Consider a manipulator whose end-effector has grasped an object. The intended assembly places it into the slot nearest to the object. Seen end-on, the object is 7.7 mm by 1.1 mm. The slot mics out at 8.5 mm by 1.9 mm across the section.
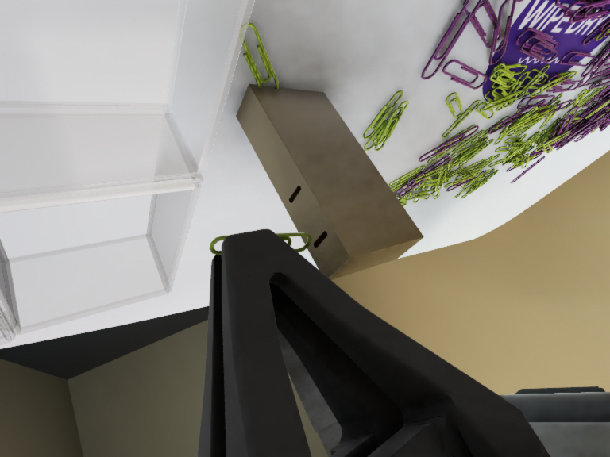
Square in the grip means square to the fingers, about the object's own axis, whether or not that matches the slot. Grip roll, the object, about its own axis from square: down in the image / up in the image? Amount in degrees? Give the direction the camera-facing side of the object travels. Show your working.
Across its leading end, its midline runs from x=307, y=249 to x=313, y=234
Square in the fingers, that would run from x=305, y=247 to x=315, y=236
So it's rolled about 21° up in the image
Final answer: 21° up

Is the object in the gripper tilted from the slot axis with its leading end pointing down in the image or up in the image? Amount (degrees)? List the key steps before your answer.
Leading end at x=310, y=242
30 mm back along its center line: x=219, y=247
If it were straight, that would be at x=223, y=261
The difference has a component of 14.8 px up in the image
At about 3.76 px/mm, that's 14.8 / 3.76 = 3.9 mm
Its tail end leans asin(3.9 / 30) = 7° that way, so its leading end points down in the image
Final answer: 7° down

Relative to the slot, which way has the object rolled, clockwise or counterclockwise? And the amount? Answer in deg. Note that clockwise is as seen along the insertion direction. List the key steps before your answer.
Across its leading end, its midline runs from x=307, y=249 to x=313, y=234
Matched to the slot, that would run from x=305, y=247 to x=315, y=236
So it's rolled about 20° counterclockwise
Final answer: 20° counterclockwise

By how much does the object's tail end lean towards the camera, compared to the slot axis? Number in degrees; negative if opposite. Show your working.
If it were straight, the object would be seen about 52° from end-on
It's seen about 55° from end-on
Its tail end leans 55 - 52 = 3° farther from the camera, so its leading end points closer to the camera
Final answer: -3
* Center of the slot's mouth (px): x=320, y=239
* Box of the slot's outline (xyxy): [313, 230, 327, 248]
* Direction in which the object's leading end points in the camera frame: [0.82, -0.02, 0.57]
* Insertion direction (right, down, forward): [0.78, -0.15, 0.61]
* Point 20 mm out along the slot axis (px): x=268, y=251
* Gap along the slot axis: 4.4 mm
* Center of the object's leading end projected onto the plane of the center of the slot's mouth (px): x=320, y=239
